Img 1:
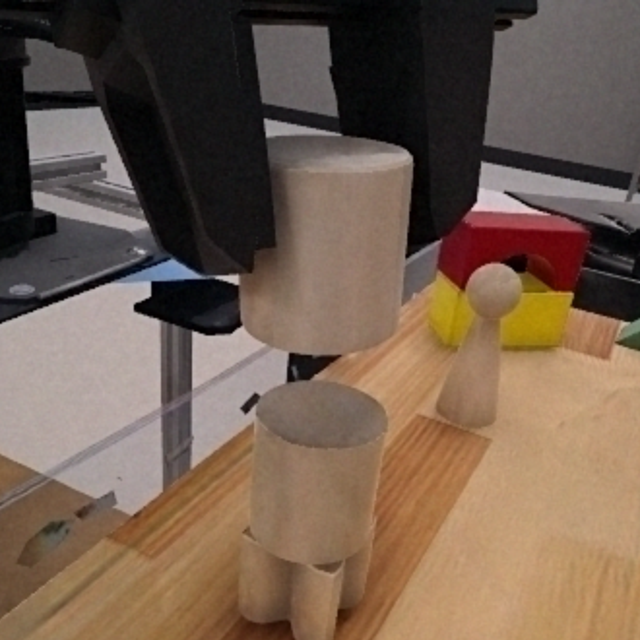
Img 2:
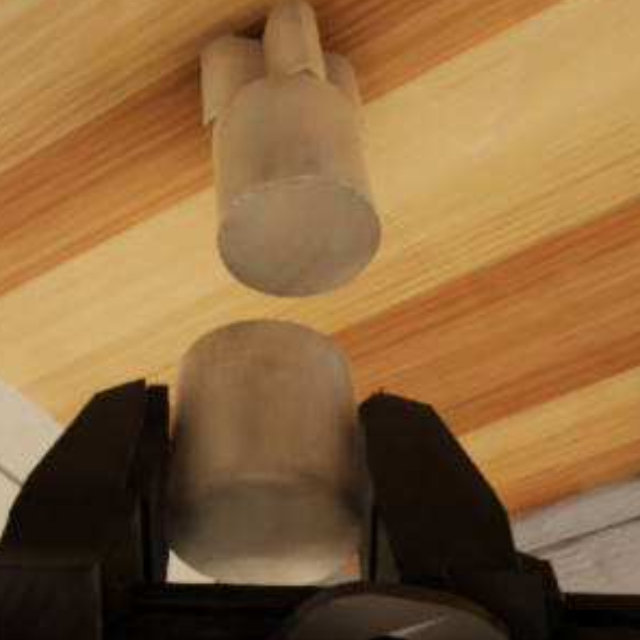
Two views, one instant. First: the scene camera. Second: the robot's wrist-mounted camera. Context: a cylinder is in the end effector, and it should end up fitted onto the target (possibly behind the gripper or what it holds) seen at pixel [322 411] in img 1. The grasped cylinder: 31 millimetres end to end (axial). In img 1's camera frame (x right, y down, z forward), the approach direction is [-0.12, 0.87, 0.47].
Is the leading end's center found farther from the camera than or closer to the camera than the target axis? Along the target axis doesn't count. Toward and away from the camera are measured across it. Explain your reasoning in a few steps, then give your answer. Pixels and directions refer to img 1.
Img 1: leading end at (320, 322), target at (322, 411)
Img 2: leading end at (265, 377), target at (299, 240)
Let g be the gap along the axis, d the offset away from img 1's camera, and s the offset to the right in img 1
s ≈ -2.4 mm
In img 1 it looks 16.2 mm out along the axis: 0.86 g + 0.51 d = 16.2
In img 2 it looks 21.3 mm out along the axis: 0.68 g - 0.56 d + 0.47 s = 21.3
Solving: g = 24.8 mm, d = -10.0 mm
=> closer
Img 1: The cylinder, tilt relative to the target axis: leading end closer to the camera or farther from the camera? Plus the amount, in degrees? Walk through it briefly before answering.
Leading end at (320, 322)
30 mm back along its center line: (324, 152)
If it were straight, that would be at (338, 152)
The difference has a component of 0.7 px closer to the camera
At about 1.06 px/mm, that's 0.7 / 1.06 = 0.7 mm
Its back end leans asin(0.7 / 30) = 1° that way, so its leading end points farther from the camera
=> farther, 1 deg
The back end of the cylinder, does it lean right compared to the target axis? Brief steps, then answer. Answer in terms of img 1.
Leading end at (320, 322)
30 mm back along its center line: (324, 152)
If it were straight, that would be at (338, 152)
The difference has a component of 13.9 px left
At about 6.19 px/mm, that's 13.9 / 6.19 = 2.2 mm
Its back end leans asin(2.2 / 30) = 4° that way, so its leading end points right
=> no
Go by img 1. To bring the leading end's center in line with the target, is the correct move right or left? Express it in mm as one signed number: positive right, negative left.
2.4
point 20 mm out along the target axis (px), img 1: (332, 326)
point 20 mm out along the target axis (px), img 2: (309, 324)
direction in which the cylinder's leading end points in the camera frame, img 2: [0.06, -0.68, 0.73]
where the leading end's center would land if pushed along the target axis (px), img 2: (256, 271)
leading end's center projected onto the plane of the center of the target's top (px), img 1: (308, 435)
